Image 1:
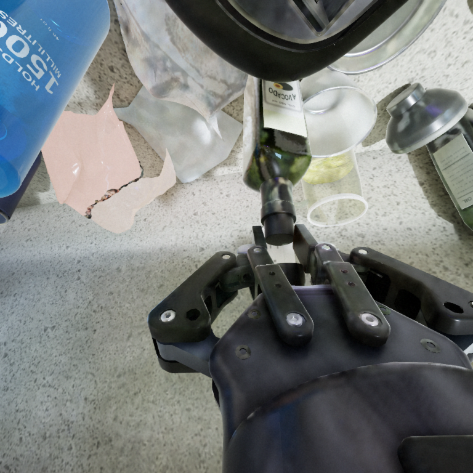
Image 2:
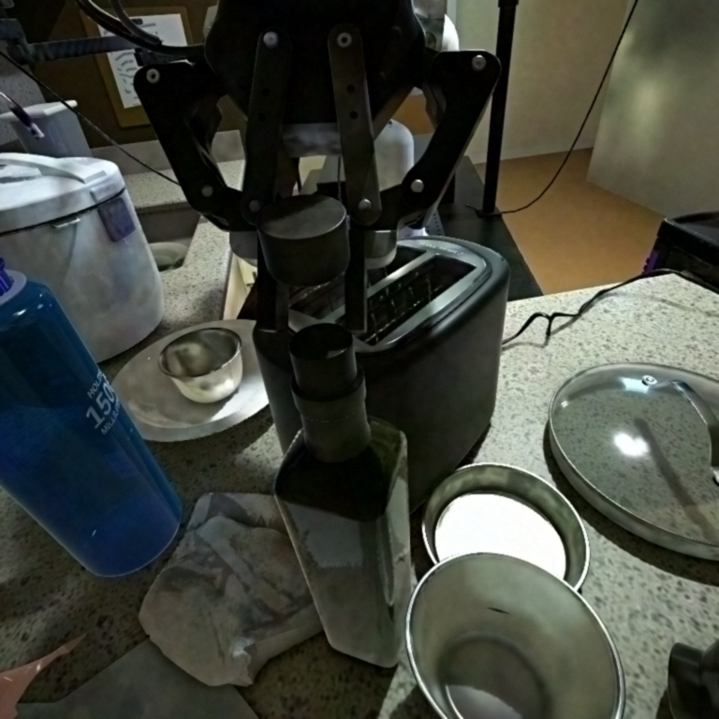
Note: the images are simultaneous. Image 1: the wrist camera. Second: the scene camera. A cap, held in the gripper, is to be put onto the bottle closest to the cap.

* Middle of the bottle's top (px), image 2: (320, 340)
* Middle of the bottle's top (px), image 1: (279, 240)
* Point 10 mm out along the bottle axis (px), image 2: (316, 318)
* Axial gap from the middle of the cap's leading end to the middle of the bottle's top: 26.1 mm
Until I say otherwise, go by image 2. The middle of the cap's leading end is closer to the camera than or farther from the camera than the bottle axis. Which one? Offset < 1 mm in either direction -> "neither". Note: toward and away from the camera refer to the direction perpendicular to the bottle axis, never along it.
Farther
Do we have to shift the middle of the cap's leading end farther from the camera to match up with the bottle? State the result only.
No
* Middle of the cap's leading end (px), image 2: (309, 263)
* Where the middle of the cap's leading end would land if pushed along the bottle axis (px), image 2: (319, 323)
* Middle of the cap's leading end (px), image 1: (281, 266)
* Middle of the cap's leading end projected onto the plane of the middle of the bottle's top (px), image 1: (279, 233)
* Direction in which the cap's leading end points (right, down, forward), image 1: [-0.02, -0.96, 0.29]
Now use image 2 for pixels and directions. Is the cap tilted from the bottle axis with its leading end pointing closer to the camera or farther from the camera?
Farther
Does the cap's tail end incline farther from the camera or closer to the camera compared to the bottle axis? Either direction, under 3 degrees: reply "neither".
Closer
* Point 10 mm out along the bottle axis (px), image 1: (280, 251)
